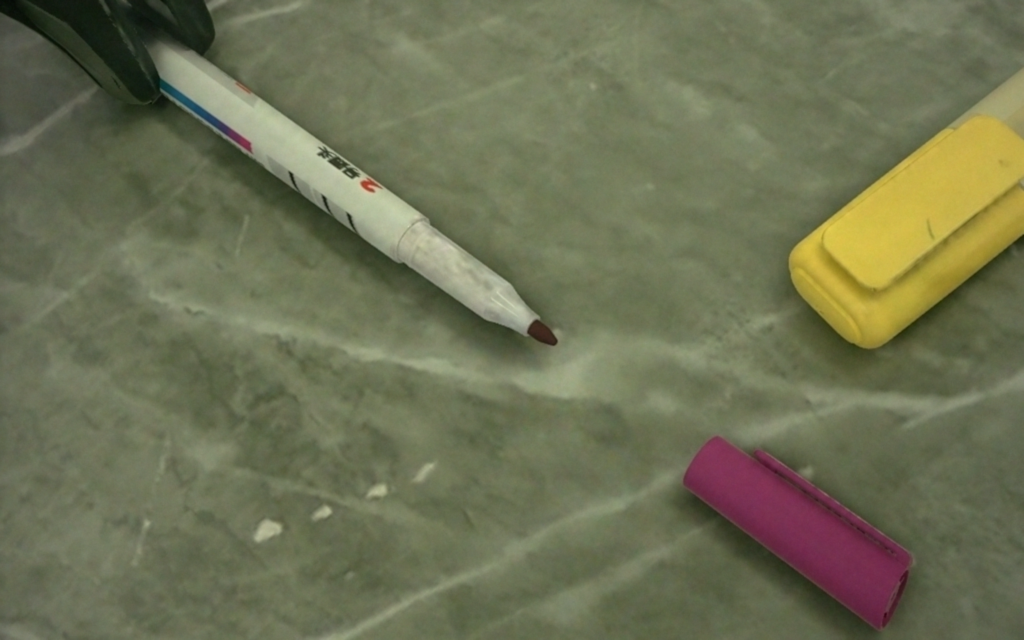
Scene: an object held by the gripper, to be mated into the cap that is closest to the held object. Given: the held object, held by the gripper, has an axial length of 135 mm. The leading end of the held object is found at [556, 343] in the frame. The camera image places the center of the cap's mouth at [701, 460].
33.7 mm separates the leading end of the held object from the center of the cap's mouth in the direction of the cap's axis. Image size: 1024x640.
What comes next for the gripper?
Move the object 2.0 mm toward the bottom of the picture. Then push it straight in.
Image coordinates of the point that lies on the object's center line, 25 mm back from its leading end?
[452, 269]
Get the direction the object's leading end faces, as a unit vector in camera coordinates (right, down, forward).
[0.76, 0.54, -0.37]
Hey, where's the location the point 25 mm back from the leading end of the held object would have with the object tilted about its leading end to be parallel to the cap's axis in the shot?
[452, 269]
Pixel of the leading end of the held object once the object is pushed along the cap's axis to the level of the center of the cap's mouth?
[706, 450]
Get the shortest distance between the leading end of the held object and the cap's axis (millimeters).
2.5 mm
